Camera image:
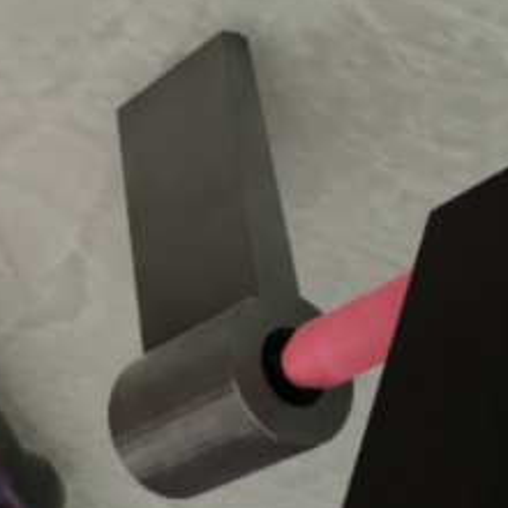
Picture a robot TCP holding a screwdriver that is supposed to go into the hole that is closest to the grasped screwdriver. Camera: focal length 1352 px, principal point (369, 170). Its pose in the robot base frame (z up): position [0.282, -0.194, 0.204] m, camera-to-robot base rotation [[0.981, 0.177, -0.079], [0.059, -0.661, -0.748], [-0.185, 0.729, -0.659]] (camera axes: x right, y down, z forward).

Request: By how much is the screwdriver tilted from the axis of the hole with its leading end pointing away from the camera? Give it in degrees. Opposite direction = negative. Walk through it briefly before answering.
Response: Leading end at (299, 365)
10 mm back along its center line: (345, 343)
If it were straight, that would be at (345, 343)
The difference has a component of 0.4 px away from the camera
At about 4.85 px/mm, that's 0.4 / 4.85 = 0.1 mm
Its back end leans asin(0.1 / 10) = 1° that way, so its leading end points toward the camera
Final answer: -1
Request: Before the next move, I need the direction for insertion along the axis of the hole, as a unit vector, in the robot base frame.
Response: [-0.64, -0.77, 0.00]
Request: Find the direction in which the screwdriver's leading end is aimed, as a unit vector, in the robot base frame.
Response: [-0.64, -0.77, 0.01]
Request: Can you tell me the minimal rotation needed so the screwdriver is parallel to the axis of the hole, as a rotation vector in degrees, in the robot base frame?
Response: [0, 0, 0]
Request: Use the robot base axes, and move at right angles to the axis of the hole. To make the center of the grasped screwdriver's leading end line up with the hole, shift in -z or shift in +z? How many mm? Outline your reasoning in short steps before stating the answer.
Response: Move down in the image ≈ -0.1 mm, along [0.59, -0.49, 0.65]
Move away from the camera ≈ 4.7 mm, along [0.50, -0.41, -0.76]
z: -0.1 × 0.65 + 4.7 × -0.76 = -3.6 mm
Final answer: -z, 3.6 mm
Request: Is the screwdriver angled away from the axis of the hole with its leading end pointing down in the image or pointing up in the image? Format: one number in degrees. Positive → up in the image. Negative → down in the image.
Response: 0
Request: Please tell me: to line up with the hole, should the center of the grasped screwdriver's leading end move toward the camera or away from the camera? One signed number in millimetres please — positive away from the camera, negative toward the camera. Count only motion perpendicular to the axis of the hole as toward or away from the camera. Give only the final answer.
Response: 4.7
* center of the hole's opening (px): (294, 366)
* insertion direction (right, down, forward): [-0.67, 0.39, 0.62]
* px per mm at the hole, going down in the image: 6.7
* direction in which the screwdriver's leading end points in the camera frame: [-0.68, 0.40, 0.62]
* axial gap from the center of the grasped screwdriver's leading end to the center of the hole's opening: 5.9 mm
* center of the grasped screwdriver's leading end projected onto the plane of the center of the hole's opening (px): (273, 377)
